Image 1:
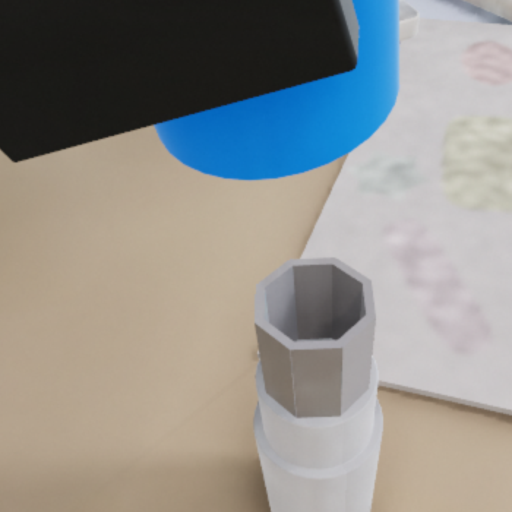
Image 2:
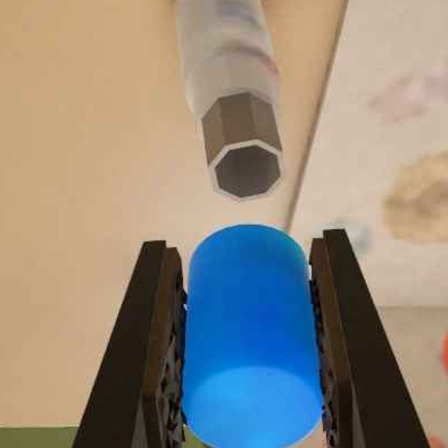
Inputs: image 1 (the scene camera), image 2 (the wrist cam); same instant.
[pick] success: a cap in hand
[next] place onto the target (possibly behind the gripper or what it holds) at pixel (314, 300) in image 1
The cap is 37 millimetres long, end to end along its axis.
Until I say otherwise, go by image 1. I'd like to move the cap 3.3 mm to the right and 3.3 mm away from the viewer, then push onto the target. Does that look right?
No. Swing the cap's tail end 7° to the right and 4° away from the viewer, pivoting on its leading end. Then make that move, and slide it straight on.
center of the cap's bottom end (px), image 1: (275, 95)
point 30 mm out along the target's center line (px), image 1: (308, 118)
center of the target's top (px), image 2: (247, 172)
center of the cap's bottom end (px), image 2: (248, 271)
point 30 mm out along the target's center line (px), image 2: (264, 261)
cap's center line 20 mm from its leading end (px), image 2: (251, 340)
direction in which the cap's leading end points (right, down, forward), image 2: [-0.05, -0.60, 0.80]
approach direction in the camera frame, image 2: [-0.14, -0.67, 0.73]
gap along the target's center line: 34.9 mm
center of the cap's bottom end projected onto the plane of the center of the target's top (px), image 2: (231, 164)
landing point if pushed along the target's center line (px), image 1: (292, 319)
